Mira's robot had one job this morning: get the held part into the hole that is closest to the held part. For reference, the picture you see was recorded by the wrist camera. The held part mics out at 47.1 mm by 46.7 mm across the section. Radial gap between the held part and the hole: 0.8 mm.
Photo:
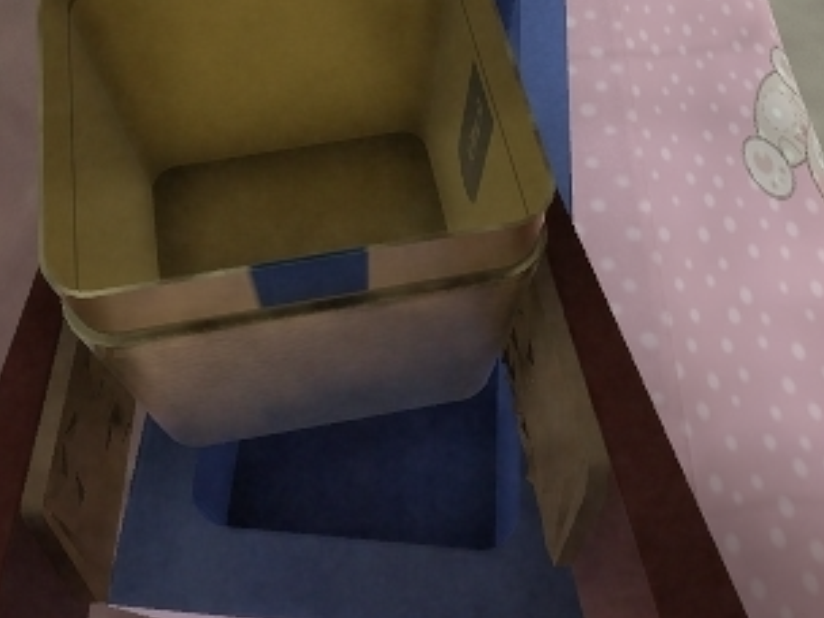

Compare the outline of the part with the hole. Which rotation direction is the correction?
Clockwise
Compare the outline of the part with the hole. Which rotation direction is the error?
Counterclockwise
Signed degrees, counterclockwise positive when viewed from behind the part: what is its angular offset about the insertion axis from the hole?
+15.4
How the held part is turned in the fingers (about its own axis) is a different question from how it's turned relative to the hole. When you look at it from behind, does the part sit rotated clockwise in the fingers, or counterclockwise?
counterclockwise
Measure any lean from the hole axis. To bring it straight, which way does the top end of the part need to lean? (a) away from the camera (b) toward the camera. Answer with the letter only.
a
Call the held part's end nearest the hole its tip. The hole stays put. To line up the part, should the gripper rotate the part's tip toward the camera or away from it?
Rotate the tip 1.6° toward the camera.
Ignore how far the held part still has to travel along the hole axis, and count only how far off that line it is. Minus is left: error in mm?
-6.3 mm
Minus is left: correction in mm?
6.3 mm
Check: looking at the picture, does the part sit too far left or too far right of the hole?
Too far left
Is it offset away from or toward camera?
Away
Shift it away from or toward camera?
Toward
